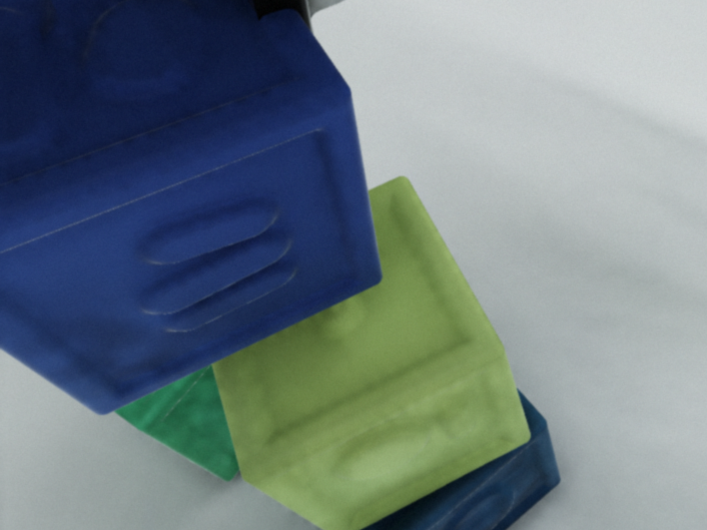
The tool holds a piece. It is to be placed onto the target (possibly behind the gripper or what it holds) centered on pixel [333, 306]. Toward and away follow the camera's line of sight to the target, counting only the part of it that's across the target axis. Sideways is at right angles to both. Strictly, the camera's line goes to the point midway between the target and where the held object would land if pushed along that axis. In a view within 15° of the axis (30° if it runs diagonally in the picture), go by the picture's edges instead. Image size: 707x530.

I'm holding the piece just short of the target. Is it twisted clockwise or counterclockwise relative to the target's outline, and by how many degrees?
Counterclockwise, 5 degrees.
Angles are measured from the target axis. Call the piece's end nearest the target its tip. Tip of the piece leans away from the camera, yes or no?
Yes
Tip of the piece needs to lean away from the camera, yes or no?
No
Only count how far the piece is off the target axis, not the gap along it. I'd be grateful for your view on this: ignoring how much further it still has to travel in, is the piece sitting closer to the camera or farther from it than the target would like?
farther
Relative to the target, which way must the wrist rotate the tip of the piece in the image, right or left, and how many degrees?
Right, 6 degrees
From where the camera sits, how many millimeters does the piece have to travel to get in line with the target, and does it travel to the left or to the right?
12.4 mm, to the right
